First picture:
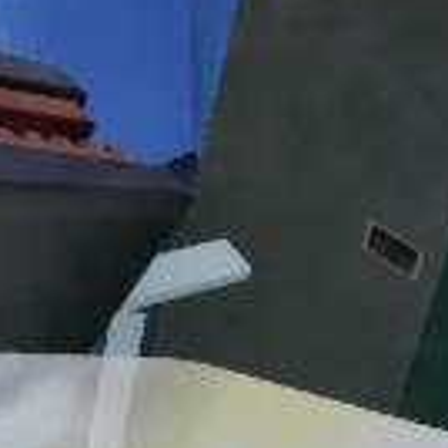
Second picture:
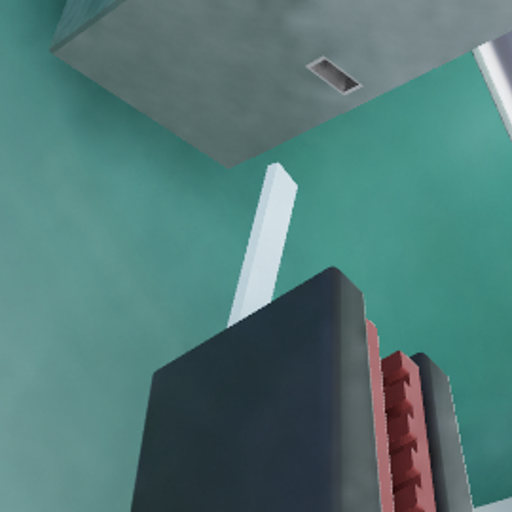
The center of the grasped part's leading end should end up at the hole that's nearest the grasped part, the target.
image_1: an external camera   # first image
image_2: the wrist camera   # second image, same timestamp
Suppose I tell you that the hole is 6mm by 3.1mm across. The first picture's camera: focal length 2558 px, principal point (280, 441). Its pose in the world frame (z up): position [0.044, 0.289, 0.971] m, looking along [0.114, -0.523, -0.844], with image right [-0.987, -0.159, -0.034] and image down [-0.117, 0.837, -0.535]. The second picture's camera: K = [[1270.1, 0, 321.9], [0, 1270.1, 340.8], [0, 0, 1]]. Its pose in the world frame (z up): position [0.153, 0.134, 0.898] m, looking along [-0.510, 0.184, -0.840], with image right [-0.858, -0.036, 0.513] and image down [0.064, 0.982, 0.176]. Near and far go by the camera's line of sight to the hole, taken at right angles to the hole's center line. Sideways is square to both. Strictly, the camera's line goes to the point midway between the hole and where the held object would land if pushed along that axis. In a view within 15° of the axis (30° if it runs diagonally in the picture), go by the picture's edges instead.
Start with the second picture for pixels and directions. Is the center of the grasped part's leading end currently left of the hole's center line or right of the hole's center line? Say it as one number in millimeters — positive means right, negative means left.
-3.0
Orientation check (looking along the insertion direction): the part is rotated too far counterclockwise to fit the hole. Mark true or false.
False
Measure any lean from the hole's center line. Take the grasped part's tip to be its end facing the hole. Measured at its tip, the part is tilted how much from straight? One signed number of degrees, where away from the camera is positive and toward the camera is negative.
+11°
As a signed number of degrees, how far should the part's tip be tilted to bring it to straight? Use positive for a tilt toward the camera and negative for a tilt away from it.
+11°
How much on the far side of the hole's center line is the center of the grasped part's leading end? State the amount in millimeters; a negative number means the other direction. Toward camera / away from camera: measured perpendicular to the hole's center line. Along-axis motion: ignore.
-6.9
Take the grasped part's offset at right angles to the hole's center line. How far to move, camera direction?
6.9 mm away from the camera.
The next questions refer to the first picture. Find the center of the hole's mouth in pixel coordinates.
(392, 250)
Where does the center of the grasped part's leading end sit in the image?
(235, 258)
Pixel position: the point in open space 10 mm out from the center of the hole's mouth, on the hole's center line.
(337, 284)
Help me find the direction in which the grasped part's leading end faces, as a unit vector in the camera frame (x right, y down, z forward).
[0.61, -0.21, 0.77]
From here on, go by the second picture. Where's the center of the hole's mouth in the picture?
(334, 76)
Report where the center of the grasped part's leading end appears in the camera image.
(283, 175)
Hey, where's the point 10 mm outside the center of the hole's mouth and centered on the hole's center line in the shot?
(318, 139)
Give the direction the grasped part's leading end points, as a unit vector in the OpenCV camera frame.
[0.16, -0.79, 0.59]
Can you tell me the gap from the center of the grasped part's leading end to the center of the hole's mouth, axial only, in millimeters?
20.9
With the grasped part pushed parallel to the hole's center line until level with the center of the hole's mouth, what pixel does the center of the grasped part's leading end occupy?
(320, 37)
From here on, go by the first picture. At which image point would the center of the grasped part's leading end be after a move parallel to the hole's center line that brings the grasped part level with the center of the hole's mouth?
(355, 188)
